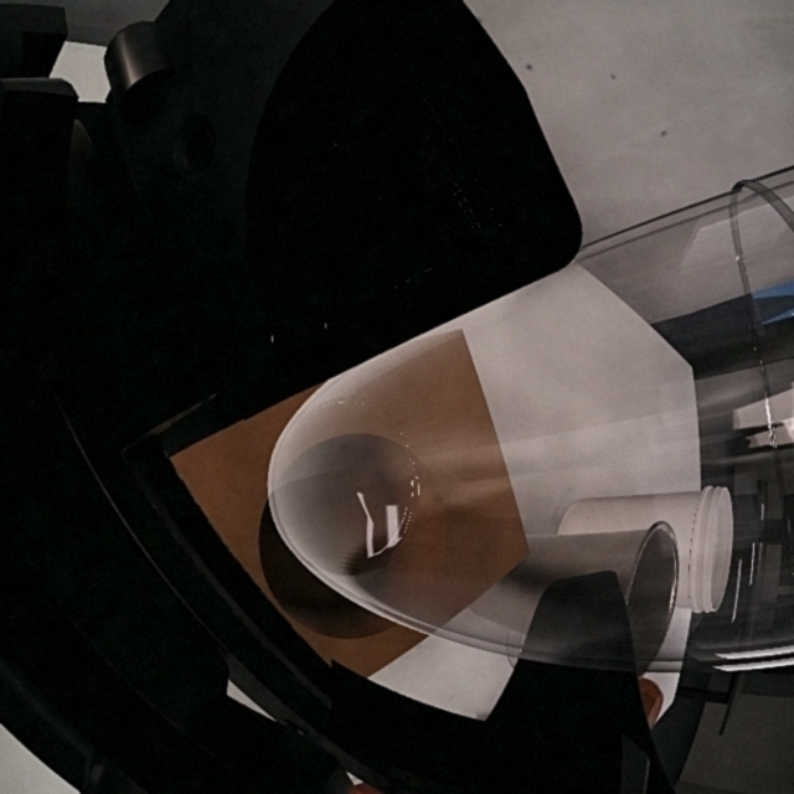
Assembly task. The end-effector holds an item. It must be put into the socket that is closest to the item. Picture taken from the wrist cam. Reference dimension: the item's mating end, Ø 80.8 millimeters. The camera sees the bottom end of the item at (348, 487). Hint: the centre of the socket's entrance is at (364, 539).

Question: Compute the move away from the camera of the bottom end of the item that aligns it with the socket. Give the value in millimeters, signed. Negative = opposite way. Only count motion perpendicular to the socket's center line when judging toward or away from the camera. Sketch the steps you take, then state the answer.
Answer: Leading end at (348, 487), socket at (364, 539)
Gap along the axis ≈ 5.7 mm
Pushed straight in, it lands at (341, 486)
Its miss has a component of 32.6 px nearer to the camera
Scale that way ≈ 2.34 px/mm
Offset = 32.6 / 2.34 = 13.9 mm
Answer: 13.9
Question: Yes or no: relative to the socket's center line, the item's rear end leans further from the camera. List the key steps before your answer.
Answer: If it were straight, the item would be seen about 26° from end-on
It's seen about 35° from end-on
Its rear end leans 35 - 26 = 9° further from the camera, so its leading end points nearer to the camera
Answer: yes
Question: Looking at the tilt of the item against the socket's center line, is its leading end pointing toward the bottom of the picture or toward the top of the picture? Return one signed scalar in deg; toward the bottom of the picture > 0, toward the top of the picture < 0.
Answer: 6
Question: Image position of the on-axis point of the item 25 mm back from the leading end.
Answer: (394, 483)
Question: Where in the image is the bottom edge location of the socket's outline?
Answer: (345, 638)
